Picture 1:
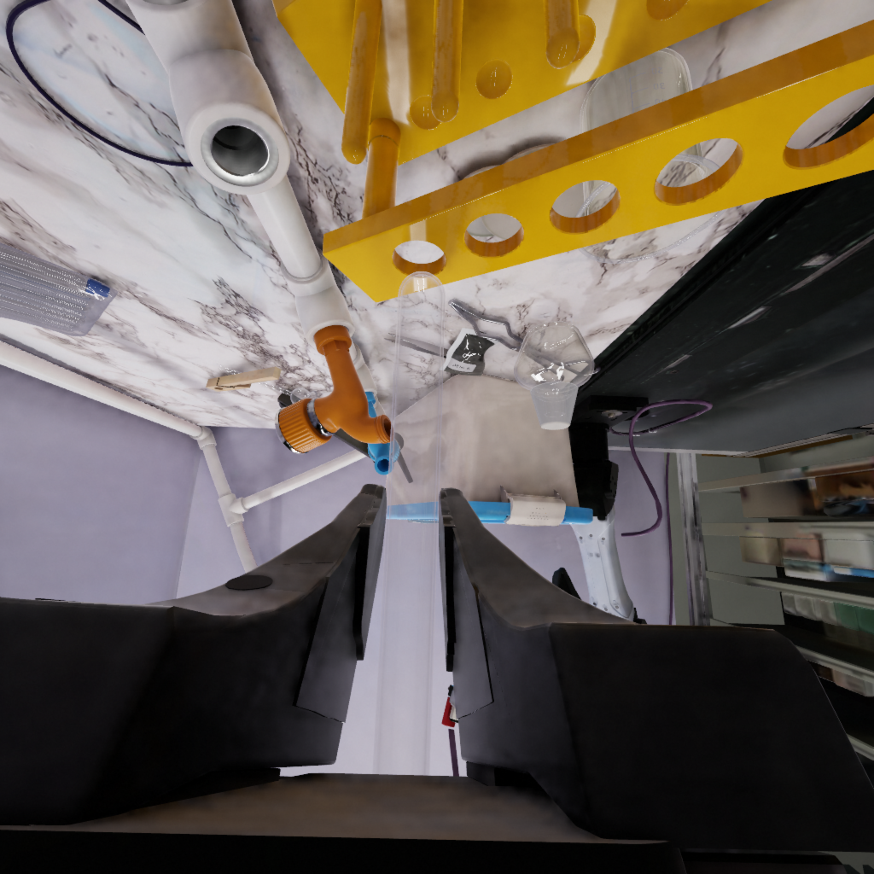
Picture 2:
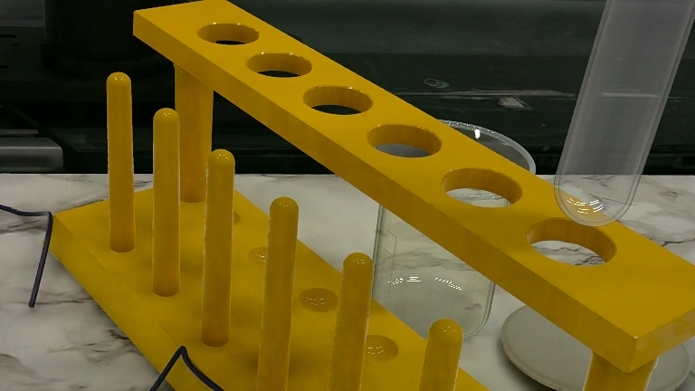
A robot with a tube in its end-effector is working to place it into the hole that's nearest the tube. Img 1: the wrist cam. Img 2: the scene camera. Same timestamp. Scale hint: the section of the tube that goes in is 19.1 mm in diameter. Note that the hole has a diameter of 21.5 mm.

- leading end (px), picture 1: (422, 275)
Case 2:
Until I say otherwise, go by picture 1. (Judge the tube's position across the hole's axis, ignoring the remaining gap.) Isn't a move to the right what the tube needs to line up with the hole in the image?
No
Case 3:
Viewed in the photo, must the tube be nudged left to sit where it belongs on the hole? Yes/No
Yes
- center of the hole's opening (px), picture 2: (571, 240)
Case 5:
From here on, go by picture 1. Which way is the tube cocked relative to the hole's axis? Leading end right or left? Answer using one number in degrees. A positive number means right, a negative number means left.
0
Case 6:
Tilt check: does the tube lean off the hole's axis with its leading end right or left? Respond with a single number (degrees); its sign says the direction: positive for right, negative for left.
0
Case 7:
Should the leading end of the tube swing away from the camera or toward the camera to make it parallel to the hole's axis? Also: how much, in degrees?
4° away
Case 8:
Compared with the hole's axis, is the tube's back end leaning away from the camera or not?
yes
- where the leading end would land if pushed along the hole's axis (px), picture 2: (579, 236)
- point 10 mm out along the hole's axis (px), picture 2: (579, 206)
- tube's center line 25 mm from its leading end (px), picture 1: (420, 331)
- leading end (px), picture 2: (583, 221)
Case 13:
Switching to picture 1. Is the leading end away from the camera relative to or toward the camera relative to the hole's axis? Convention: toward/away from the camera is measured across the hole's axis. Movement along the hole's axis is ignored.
away
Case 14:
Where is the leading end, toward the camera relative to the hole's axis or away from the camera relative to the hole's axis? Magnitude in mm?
2.9 mm away
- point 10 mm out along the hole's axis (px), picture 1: (417, 281)
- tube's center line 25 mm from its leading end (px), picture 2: (611, 131)
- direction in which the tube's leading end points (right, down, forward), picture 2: [-0.16, 0.87, 0.47]
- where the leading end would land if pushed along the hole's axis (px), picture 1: (423, 265)
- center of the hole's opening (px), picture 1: (419, 260)
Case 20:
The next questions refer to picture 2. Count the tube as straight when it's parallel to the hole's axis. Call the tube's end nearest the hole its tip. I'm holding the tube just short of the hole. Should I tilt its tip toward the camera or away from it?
Away from the camera.
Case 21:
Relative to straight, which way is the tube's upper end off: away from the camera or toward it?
Its upper end is off away from the camera.
